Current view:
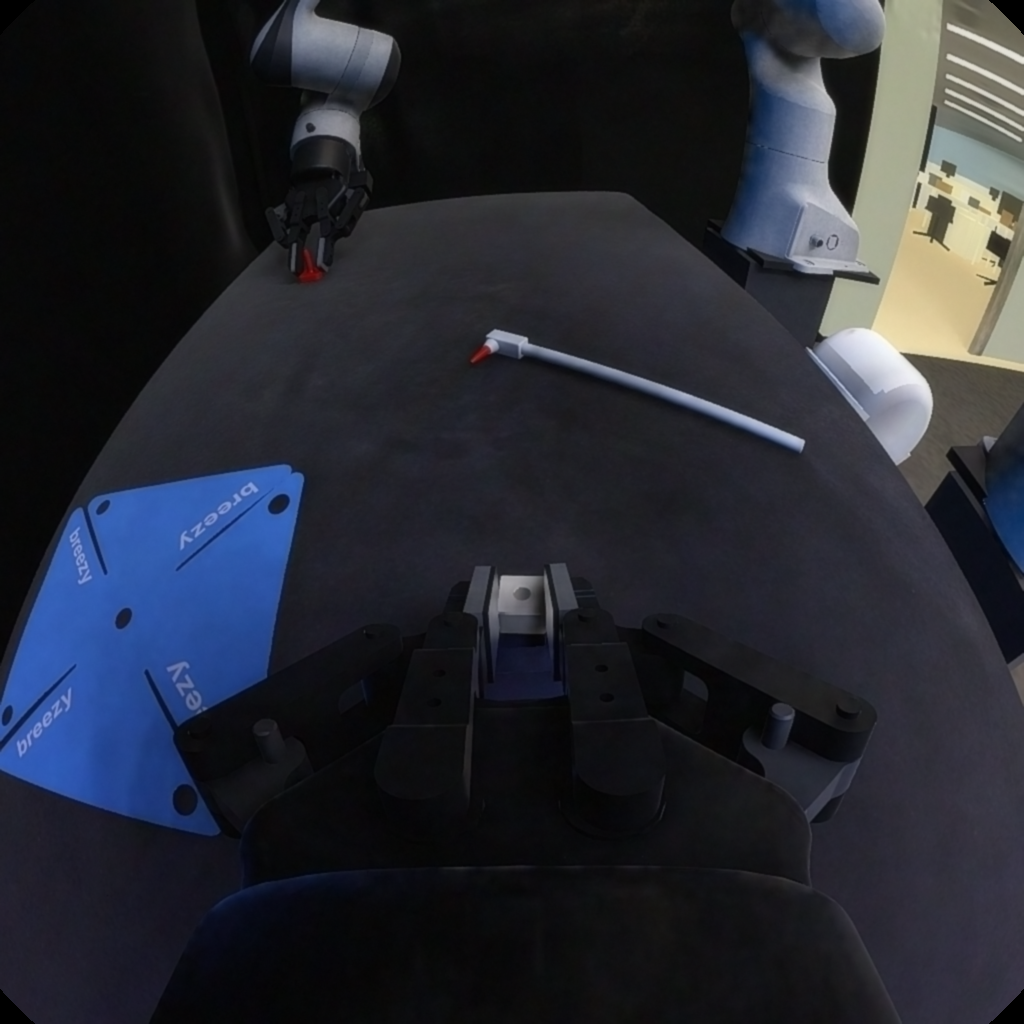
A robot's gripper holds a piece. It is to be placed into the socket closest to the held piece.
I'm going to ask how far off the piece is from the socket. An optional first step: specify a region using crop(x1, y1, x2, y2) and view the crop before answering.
crop(490, 570, 610, 690)
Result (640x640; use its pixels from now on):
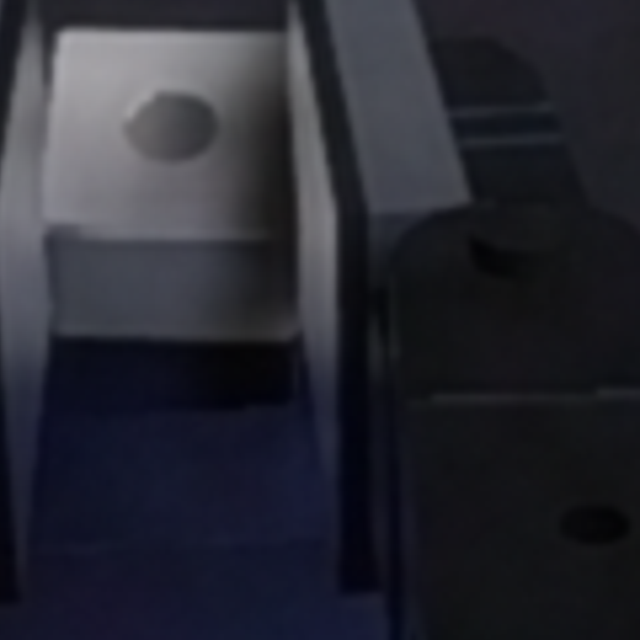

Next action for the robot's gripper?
Tilt the piece's upper end 8° towards the camera, pivoting on its bottom. Turn it 6° counterclockwise, as seen from its upper end. Shift the piece 2 mm left and 3 mm towards the camera. Then push it straight in.

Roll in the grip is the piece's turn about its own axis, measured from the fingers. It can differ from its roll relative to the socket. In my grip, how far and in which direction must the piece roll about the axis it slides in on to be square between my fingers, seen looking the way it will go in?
4° counterclockwise

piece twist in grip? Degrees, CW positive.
+4°

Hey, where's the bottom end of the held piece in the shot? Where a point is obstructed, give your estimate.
(179,239)

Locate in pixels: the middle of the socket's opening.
(159,293)

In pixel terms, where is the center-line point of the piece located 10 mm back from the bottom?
(172,145)

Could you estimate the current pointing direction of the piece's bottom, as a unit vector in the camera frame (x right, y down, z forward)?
[0.06, 0.75, 0.66]

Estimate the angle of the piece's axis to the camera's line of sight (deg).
36

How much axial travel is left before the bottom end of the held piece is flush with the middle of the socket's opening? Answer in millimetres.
2 mm

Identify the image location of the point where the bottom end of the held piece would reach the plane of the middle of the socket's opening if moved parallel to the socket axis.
(179,256)
